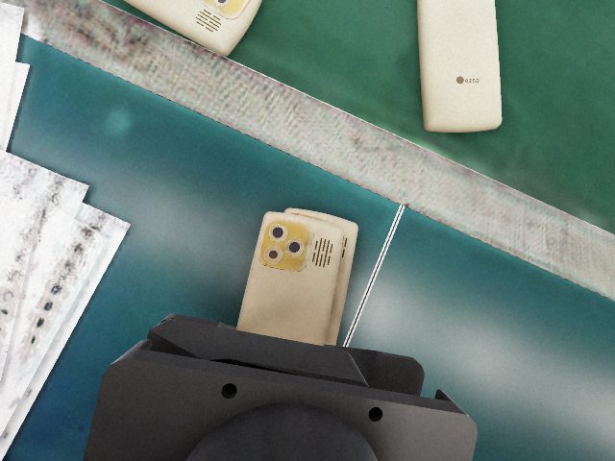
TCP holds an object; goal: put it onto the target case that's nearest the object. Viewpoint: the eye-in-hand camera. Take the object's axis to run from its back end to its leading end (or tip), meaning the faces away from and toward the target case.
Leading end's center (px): [283, 323]
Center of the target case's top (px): [300, 313]
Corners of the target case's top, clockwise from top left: [284, 209], [354, 224], [316, 419], [244, 406]
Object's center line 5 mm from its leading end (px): [283, 325]
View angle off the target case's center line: 15°
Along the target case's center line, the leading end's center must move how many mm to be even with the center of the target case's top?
Can't tell exactly from nearly end-on: about 0 to 7 mm. A look from the side would help.
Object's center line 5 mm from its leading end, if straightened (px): [283, 325]
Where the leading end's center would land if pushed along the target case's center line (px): [283, 321]
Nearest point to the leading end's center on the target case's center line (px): [300, 315]
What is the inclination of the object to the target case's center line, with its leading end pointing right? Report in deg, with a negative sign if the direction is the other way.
-4
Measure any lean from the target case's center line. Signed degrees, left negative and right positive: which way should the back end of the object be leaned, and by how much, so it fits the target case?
-4°
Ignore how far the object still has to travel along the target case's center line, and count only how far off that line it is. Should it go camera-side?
Yes.
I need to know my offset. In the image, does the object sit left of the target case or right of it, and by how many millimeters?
Left of it, 10.3 mm
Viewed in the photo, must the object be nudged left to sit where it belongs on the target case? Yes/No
No
